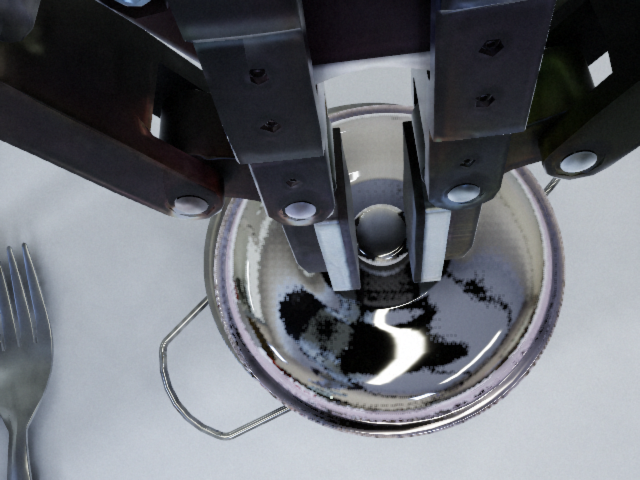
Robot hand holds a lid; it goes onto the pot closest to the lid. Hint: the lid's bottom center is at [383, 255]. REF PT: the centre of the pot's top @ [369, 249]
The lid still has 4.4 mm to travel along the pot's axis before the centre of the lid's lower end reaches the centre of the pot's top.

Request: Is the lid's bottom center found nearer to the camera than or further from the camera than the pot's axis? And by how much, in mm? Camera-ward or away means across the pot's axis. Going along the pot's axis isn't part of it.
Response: 3.4 mm nearer
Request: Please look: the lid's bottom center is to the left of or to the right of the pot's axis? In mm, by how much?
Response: 3.9 mm right
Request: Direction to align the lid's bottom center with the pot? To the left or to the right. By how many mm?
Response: 3.9 mm left
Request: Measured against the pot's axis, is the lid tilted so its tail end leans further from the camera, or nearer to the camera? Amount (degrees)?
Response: 0 degrees
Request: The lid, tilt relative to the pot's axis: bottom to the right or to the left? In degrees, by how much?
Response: 2 degrees right
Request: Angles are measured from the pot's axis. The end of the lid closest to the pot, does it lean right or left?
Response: It leans right.
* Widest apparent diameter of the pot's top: 341 px
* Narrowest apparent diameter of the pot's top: 320 px
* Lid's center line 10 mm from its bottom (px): [382, 243]
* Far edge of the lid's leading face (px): [384, 105]
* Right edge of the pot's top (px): [545, 251]
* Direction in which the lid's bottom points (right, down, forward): [0.12, 0.34, 0.93]
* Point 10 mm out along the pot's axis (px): [369, 237]
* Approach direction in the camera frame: [0.08, 0.34, 0.94]
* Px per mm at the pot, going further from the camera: 3.3
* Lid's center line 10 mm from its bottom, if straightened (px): [383, 243]
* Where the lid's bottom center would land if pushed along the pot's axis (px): [383, 260]
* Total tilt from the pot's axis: 2 degrees
